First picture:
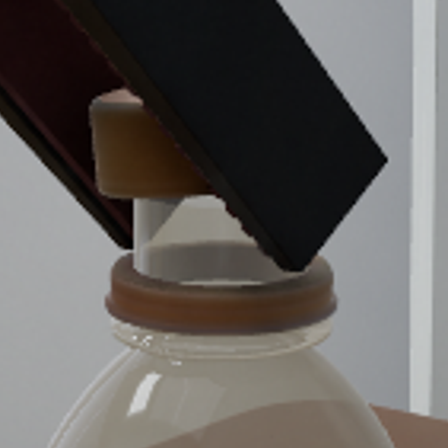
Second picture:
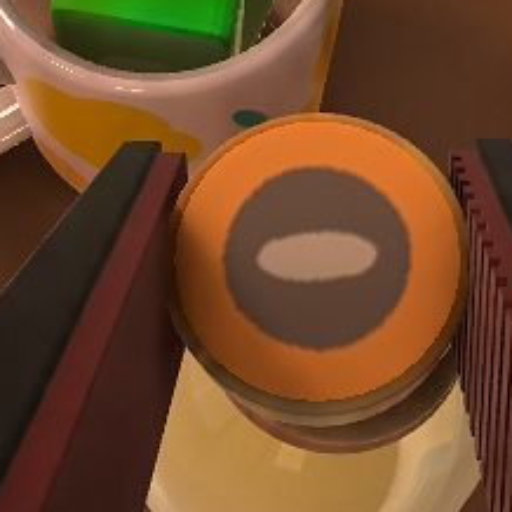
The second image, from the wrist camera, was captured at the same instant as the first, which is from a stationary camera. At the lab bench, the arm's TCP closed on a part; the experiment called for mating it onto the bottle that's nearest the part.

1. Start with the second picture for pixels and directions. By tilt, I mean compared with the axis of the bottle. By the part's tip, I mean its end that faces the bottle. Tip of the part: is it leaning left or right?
Right.
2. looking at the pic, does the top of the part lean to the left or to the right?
left
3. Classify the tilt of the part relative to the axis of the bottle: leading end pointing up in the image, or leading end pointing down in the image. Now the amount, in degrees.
Up, 4 deg
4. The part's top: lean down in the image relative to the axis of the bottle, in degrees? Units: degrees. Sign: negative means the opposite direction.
4
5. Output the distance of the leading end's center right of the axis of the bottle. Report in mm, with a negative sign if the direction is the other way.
-4
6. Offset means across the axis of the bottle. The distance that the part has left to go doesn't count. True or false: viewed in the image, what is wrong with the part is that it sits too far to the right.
False
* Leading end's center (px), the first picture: [206, 178]
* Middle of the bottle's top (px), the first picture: [222, 264]
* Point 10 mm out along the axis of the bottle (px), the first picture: [222, 198]
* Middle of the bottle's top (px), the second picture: [342, 307]
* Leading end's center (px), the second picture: [318, 281]
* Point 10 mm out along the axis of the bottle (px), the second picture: [352, 288]
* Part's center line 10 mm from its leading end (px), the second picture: [317, 263]
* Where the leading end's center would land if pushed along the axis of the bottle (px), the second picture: [309, 306]
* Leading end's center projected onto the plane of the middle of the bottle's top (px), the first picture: [206, 259]
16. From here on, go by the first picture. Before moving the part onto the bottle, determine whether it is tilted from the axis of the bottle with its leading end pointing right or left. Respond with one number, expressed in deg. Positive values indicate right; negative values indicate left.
7
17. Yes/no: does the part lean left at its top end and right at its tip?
yes
